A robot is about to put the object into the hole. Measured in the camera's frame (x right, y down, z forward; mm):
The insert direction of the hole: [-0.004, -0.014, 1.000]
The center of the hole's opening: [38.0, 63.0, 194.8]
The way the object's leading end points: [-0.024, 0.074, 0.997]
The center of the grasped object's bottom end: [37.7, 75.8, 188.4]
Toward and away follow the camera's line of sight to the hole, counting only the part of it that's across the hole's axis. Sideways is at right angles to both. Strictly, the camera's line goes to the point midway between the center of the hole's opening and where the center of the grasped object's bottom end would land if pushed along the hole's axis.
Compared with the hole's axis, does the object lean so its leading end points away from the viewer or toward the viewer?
Away
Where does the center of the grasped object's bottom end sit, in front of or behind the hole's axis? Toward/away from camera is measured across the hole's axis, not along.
Behind
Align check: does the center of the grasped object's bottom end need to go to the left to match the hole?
No
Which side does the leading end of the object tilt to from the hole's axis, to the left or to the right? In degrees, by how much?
3° left
